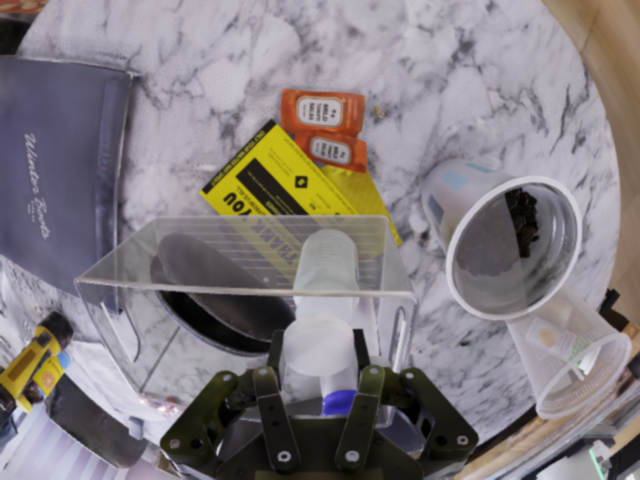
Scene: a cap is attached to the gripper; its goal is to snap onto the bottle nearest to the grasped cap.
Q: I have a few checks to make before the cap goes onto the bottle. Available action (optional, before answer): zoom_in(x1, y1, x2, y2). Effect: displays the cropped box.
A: zoom_in(260, 270, 390, 400)
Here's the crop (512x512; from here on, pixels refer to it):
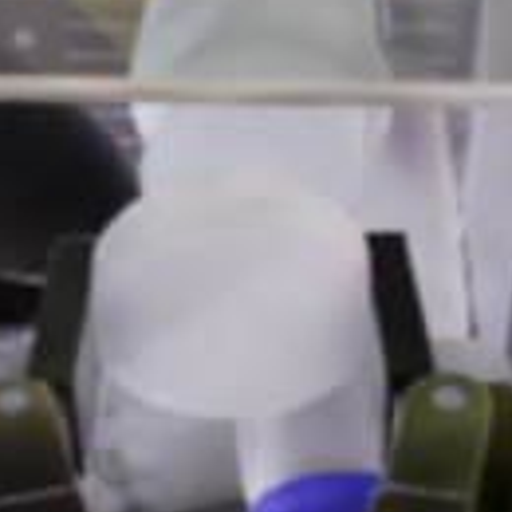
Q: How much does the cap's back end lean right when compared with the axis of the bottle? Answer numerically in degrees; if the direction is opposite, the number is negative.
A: 5
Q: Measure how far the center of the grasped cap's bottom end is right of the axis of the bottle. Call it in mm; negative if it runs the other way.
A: -1.9
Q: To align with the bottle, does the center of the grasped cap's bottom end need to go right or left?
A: right
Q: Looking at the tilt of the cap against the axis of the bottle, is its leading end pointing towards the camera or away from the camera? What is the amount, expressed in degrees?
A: away, 1 deg
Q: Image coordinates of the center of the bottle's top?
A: (251, 184)
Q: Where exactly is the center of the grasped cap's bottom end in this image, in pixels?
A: (231, 281)
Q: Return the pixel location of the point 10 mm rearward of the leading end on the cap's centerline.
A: (232, 324)
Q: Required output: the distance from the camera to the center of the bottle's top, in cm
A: 22.1 cm
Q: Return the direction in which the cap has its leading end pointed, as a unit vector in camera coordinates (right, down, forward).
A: [-0.02, -0.42, 0.91]
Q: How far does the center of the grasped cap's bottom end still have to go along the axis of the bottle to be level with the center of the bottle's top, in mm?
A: 25.2 mm
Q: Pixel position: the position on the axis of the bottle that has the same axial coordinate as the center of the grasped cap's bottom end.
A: (242, 281)
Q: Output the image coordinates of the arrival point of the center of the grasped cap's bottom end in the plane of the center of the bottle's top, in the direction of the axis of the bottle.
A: (241, 184)
